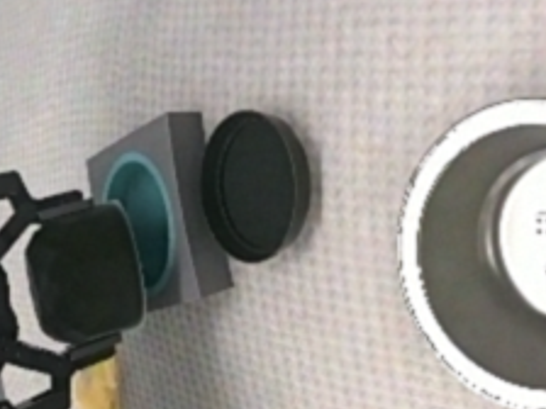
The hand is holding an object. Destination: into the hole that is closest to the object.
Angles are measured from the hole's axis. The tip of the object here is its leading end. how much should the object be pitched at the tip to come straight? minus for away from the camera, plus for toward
-19°

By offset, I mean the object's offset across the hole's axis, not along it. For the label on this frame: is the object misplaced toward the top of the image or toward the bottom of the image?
Bottom

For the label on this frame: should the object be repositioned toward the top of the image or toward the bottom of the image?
Top

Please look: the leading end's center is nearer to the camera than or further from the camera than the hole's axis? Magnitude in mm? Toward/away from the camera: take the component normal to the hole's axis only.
Can't tell exactly from this view: probably between 9.0 mm nearer and 4.0 mm further. I'd look again from closer, or from another side.

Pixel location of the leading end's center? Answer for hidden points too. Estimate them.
(126, 264)

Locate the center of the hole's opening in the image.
(135, 226)

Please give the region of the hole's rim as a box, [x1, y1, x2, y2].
[105, 161, 169, 288]

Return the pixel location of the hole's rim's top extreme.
(126, 162)

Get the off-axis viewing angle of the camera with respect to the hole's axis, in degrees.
56

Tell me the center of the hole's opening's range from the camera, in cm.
47.0 cm

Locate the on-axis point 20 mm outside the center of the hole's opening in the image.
(111, 231)

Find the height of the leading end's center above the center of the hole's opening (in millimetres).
14.7

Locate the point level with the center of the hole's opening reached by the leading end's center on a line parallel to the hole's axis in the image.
(144, 259)
